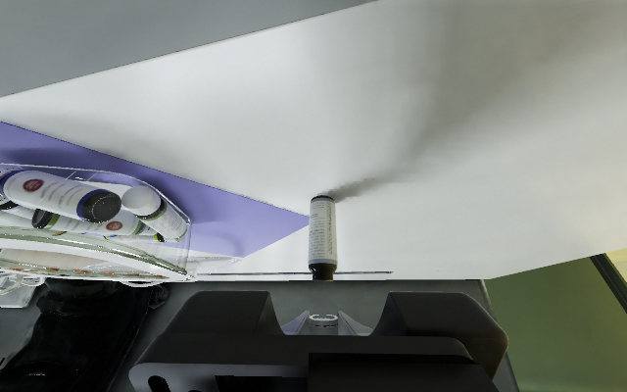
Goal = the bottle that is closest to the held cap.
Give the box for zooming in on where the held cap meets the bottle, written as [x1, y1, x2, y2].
[280, 260, 380, 360]
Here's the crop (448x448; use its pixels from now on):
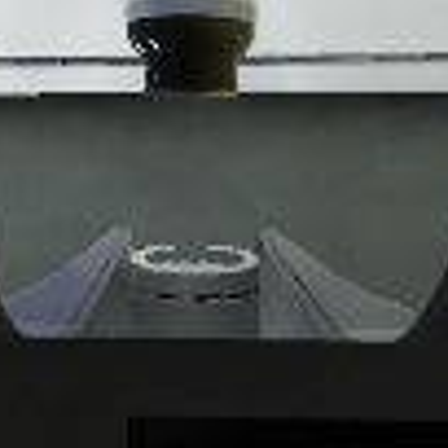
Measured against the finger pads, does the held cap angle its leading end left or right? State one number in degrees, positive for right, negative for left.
0
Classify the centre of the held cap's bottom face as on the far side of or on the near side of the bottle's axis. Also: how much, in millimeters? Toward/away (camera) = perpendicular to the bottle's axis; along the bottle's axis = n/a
Hard to tell from this view: somewhere between 18.0 mm to the near side and 8.0 mm to the far side. I'd look again from closer, or from another side.
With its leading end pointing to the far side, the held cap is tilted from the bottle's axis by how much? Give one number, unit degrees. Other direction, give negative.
-9
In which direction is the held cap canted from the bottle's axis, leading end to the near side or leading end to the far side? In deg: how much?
near side, 9°
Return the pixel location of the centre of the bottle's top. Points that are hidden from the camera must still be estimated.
(191, 92)
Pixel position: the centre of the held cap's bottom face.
(194, 257)
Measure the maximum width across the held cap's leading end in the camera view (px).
132 px
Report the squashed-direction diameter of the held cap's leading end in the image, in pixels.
28 px
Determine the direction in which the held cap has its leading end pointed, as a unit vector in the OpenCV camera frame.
[0.01, -0.93, 0.36]
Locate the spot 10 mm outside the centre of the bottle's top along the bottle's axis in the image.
(191, 156)
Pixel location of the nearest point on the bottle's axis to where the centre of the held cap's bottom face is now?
(191, 258)
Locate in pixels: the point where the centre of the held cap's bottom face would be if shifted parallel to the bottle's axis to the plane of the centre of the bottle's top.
(193, 94)
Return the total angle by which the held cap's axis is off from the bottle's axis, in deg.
9°
